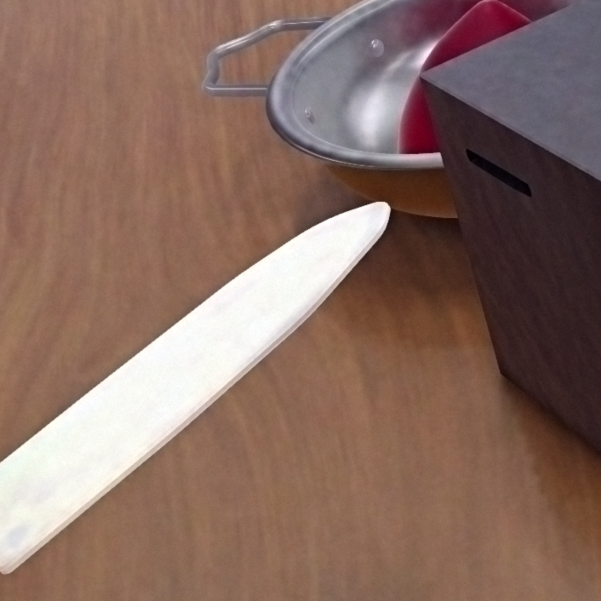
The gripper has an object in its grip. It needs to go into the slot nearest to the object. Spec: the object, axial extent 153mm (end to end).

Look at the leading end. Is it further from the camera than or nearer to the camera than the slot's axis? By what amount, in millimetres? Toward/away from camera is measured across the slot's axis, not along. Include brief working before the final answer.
Leading end at [388, 204], slot at [498, 172]
Gap along the axis ≈ 25.3 mm
Pushed straight in, it lands at [520, 142]
Its miss has a component of 33.1 px nearer to the camera
Scale that way ≈ 2.13 px/mm
Offset = 33.1 / 2.13 = 15.5 mm
Answer: 15.5 mm nearer
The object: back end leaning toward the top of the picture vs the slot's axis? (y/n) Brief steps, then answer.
Leading end at [388, 204]
50 mm back along its center line: [145, 398]
If it were straight, that would be at [111, 335]
The difference has a component of 72.5 px toward the bottom of the picture
At about 6.36 px/mm, that's 72.5 / 6.36 = 11.4 mm
Its back end leans asin(11.4 / 50) = 13° that way, so its leading end points toward the top of the picture
Answer: no
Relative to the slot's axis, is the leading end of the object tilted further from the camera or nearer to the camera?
nearer
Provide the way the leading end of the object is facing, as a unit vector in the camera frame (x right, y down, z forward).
[0.77, -0.62, 0.12]
